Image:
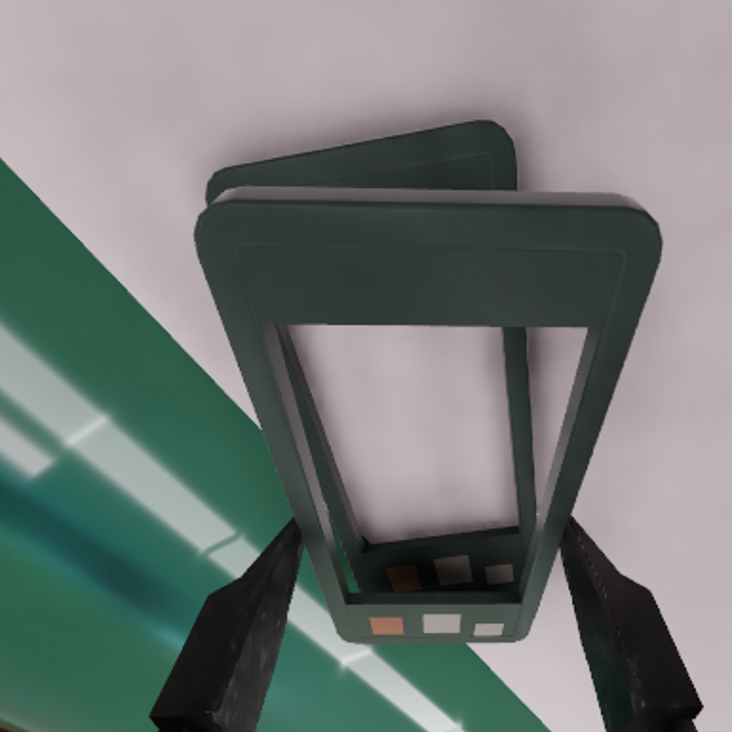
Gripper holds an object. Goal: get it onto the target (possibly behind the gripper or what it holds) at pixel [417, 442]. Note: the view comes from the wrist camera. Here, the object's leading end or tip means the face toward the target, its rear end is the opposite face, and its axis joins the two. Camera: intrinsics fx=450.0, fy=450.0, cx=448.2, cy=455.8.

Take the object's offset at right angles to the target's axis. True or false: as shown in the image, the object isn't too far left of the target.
True
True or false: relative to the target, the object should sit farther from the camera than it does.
False
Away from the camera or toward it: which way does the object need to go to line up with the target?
toward
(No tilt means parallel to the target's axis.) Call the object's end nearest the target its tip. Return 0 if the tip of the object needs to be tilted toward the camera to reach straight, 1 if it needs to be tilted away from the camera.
1
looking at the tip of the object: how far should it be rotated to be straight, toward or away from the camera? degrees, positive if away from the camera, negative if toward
+12°
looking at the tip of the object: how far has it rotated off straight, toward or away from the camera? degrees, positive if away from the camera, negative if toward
-12°
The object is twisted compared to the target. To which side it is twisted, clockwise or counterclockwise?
Clockwise
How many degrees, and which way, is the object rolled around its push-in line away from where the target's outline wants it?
10° clockwise.
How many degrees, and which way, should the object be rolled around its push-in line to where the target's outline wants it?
10° counterclockwise.
